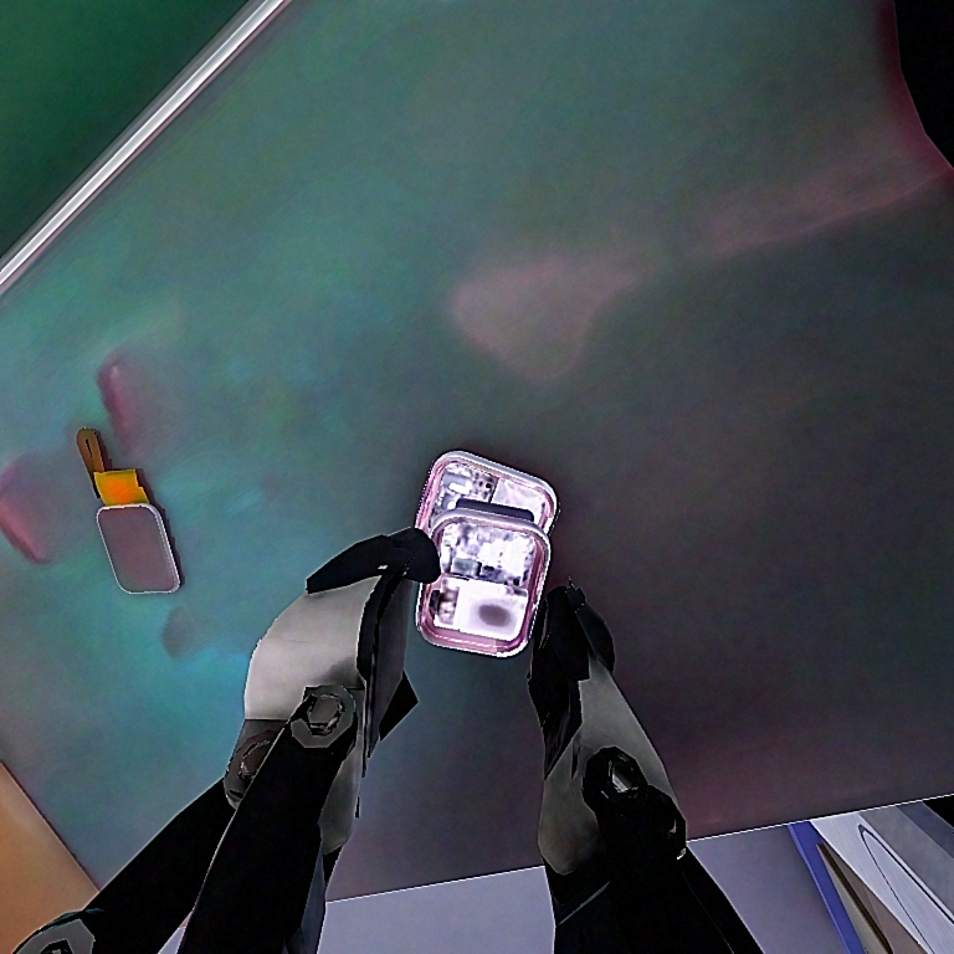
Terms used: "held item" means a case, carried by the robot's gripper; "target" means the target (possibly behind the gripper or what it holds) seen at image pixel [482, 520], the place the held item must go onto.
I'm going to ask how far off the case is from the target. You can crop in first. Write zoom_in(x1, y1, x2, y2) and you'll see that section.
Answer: zoom_in(370, 350, 710, 690)
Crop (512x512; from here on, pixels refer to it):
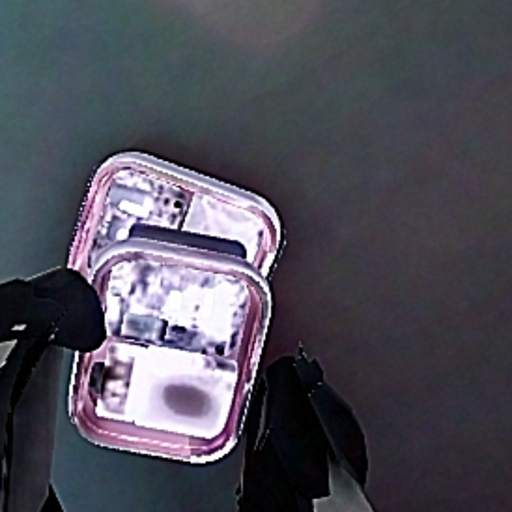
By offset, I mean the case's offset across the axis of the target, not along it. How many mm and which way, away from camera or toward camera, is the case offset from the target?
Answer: 16 mm away from the camera.
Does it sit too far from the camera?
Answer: Yes.
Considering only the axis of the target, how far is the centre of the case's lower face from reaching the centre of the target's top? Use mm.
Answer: 4 mm
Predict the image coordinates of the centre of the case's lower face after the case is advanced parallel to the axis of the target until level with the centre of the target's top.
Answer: (170, 325)
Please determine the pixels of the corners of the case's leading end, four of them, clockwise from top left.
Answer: (113, 215), (263, 244), (216, 439), (78, 415)
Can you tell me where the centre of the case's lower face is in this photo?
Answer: (167, 333)
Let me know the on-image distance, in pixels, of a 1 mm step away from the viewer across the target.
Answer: 4.1
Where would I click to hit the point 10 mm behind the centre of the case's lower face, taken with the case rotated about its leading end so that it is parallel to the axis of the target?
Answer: (160, 355)
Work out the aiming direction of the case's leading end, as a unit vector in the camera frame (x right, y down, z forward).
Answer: [0.02, -0.21, 0.98]
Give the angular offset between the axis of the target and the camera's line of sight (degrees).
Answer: 20 degrees
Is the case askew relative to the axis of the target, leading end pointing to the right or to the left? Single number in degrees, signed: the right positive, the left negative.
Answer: -8
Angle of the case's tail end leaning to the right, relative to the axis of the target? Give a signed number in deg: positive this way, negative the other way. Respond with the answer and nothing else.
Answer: 8
